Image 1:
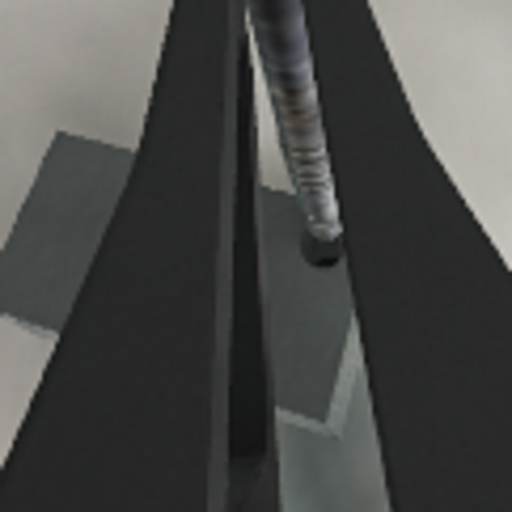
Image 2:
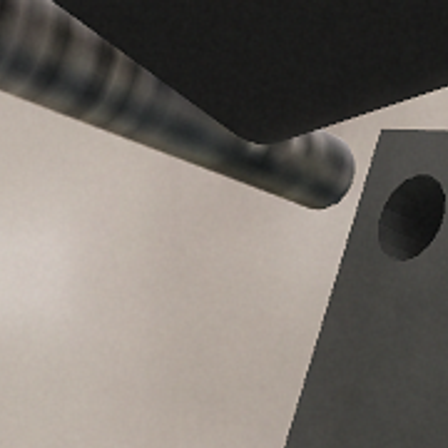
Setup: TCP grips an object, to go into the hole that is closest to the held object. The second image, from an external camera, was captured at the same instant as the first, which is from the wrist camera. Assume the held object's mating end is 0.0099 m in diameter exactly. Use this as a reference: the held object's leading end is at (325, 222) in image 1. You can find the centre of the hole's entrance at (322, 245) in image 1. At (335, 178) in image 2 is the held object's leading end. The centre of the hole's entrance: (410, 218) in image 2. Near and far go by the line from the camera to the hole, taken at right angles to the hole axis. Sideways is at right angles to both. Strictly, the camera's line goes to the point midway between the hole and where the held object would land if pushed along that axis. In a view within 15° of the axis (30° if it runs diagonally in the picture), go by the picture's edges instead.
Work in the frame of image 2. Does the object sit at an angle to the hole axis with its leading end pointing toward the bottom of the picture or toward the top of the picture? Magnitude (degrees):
1° up
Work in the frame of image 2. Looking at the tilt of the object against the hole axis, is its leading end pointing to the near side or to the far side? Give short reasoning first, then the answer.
Leading end at (335, 178)
30 mm back along its center line: (127, 86)
If it were straight, that would be at (134, 84)
The difference has a component of 6.1 px to the far side
At about 4.97 px/mm, that's 6.1 / 4.97 = 1.2 mm
Its back end leans asin(1.2 / 30) = 2° that way, so its leading end points to the near side
So: Near side
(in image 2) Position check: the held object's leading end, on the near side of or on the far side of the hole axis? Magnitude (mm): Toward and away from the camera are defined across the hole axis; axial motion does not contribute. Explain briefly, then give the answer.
Image 2: leading end at (335, 178), hole at (410, 218)
Image 1: leading end at (325, 222), hole at (322, 245)
Let g be the gap along the axis, d the offset away from image 2's camera, and s the offset downward in image 2
s ≈ -0.5 mm
In image 2 it looks 10.1 mm out along the axis: 0.73 g + 0.69 d = 10.1
In image 1 it looks 2.2 mm across the axis (right is positive): 0.71 d - 0.7 s = 2.2
Solving: g = 11.4 mm, d = 2.6 mm
So: 2.6 mm to the far side
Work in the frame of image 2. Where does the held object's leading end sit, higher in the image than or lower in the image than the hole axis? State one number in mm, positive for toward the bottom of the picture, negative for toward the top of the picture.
-0.5
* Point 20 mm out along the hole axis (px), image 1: (315, 220)
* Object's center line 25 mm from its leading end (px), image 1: (317, 181)
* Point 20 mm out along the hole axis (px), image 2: (293, 163)
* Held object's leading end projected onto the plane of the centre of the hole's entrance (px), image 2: (399, 208)
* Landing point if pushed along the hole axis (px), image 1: (329, 236)
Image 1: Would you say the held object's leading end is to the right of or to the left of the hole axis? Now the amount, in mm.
2.2 mm right
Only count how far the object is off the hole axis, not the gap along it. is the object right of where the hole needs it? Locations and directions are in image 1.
yes
